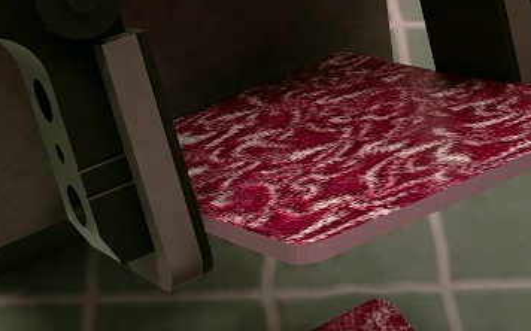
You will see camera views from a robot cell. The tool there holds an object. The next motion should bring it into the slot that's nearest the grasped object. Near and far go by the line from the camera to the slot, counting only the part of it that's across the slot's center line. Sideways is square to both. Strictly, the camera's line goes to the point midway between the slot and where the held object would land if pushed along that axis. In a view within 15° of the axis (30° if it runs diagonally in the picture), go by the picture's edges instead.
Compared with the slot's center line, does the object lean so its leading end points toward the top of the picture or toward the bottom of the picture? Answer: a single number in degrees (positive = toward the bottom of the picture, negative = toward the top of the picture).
9

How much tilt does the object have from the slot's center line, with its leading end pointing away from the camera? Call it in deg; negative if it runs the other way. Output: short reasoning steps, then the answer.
Leading end at [216, 108]
50 mm back along its center line: [346, 140]
If it were straight, that would be at [361, 214]
The difference has a component of 48.0 px nearer to the camera
At about 4.68 px/mm, that's 48.0 / 4.68 = 10.3 mm
Its rear end leans asin(10.3 / 50) = 12° that way, so its leading end points further from the camera
Answer: 12

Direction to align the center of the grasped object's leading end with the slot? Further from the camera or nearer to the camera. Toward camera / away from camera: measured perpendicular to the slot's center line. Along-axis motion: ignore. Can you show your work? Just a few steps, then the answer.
Leading end at [216, 108], slot at [211, 115]
Gap along the axis ≈ 3.6 mm
Pushed straight in, it lands at [207, 101]
Its miss has a component of 11.7 px nearer to the camera
Scale that way ≈ 4.21 px/mm
Offset = 11.7 / 4.21 = 2.8 mm
Answer: Further

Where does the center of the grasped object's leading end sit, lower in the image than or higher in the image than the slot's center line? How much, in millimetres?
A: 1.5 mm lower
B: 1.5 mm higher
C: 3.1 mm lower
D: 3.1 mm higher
B
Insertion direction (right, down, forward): [-0.54, -0.33, 0.78]
